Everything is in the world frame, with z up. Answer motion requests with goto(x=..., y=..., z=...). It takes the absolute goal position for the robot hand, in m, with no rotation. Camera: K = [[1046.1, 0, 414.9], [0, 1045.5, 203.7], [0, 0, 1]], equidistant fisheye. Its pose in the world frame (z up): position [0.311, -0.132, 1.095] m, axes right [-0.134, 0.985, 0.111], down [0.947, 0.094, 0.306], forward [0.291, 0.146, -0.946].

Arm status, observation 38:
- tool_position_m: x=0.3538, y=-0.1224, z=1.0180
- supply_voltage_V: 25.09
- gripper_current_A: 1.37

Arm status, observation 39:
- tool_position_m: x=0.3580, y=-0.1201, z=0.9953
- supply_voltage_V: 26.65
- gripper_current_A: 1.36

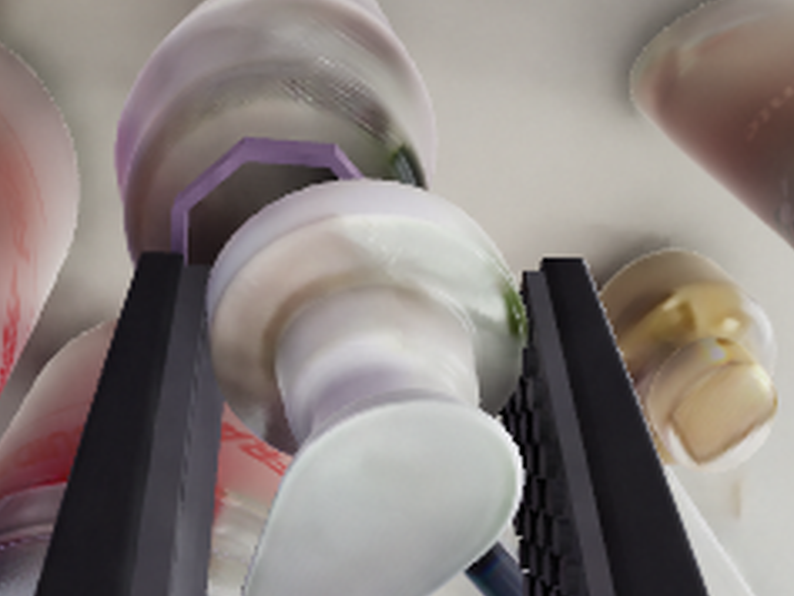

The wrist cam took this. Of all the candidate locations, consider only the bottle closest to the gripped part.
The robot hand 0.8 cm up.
goto(x=0.3580, y=-0.1201, z=1.0033)
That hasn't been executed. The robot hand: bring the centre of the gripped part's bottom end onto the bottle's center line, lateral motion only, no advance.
goto(x=0.3574, y=-0.1282, z=0.9953)
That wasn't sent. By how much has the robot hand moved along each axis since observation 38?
x=0.0042, y=0.0023, z=-0.0227
